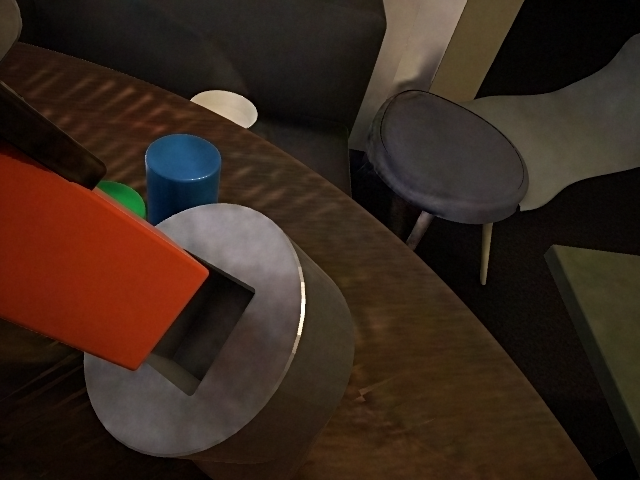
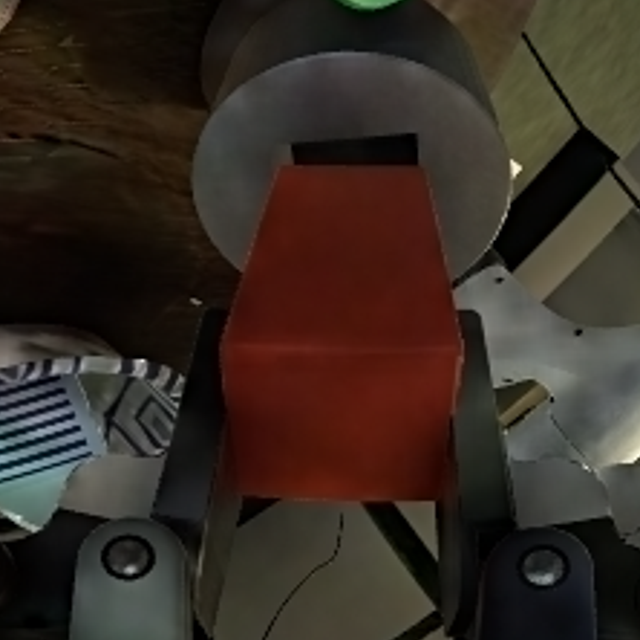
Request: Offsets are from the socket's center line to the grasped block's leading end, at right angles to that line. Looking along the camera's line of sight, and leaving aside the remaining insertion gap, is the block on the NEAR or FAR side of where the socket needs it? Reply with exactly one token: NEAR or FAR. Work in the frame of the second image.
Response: NEAR

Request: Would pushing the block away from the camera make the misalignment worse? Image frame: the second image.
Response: No

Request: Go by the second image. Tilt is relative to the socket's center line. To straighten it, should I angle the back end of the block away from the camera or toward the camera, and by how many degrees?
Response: Away from the camera, 12 degrees

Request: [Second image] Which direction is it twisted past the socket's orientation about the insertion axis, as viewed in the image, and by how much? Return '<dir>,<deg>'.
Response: clockwise,6

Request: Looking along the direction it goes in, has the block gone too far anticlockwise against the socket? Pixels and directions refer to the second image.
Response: No

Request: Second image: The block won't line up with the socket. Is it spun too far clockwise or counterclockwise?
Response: It's spun 6° too far clockwise.
